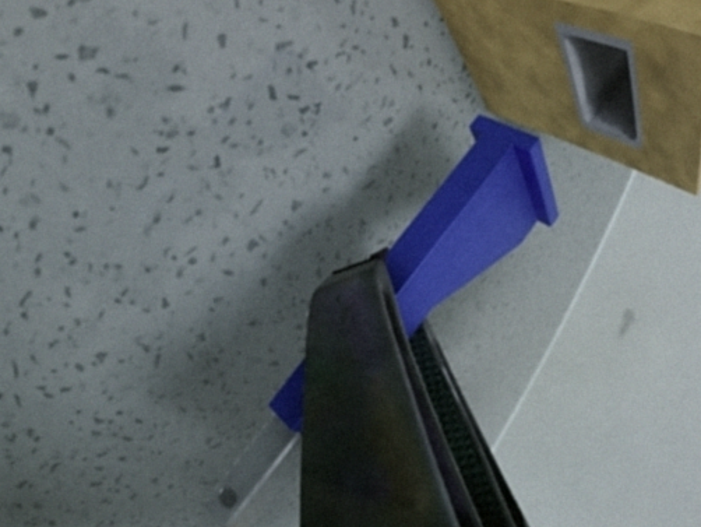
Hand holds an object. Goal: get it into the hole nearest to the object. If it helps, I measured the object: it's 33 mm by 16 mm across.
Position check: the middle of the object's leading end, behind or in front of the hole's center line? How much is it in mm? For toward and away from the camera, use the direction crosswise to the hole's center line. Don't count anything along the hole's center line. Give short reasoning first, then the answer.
Leading end at (523, 170), hole at (603, 90)
Gap along the axis ≈ 28.5 mm
Pushed straight in, it lands at (582, 85)
Its miss has a component of 7.5 px away from the viewer
Scale that way ≈ 2.12 px/mm
Offset = 7.5 / 2.12 = 3.5 mm
Final answer: 3.5 mm behind

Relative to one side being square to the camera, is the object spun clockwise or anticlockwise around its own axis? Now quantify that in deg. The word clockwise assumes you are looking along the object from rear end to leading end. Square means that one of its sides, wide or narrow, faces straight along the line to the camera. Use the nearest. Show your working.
Across its leading end, its midline runs from (496, 158) to (552, 182)
Square to the camera, that would run from (495, 149) to (550, 190)
So it's rolled about 29° anticlockwise
Final answer: 29 degrees anticlockwise

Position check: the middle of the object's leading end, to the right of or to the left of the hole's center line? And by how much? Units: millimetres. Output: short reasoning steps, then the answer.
Leading end at (523, 170), hole at (603, 90)
Gap along the axis ≈ 28.5 mm
Pushed straight in, it lands at (582, 85)
Its miss has a component of 20.0 px to the left
Scale that way ≈ 3.97 px/mm
Offset = 20.0 / 3.97 = 5.0 mm
Final answer: 5.0 mm left

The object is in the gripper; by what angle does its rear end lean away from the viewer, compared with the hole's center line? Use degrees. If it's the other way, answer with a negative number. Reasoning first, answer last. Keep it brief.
If it were straight, the object would be seen about 69° from end-on
It's seen about 66° from end-on
Its rear end leans 69 - 66 = 3° toward the viewer, so its leading end points away from the viewer
Final answer: -3
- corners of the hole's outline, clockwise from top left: (562, 32), (626, 50), (637, 141), (584, 121)
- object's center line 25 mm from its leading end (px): (460, 254)
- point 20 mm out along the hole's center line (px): (563, 150)
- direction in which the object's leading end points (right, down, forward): [0.60, -0.76, 0.26]
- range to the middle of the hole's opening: 12.7 cm
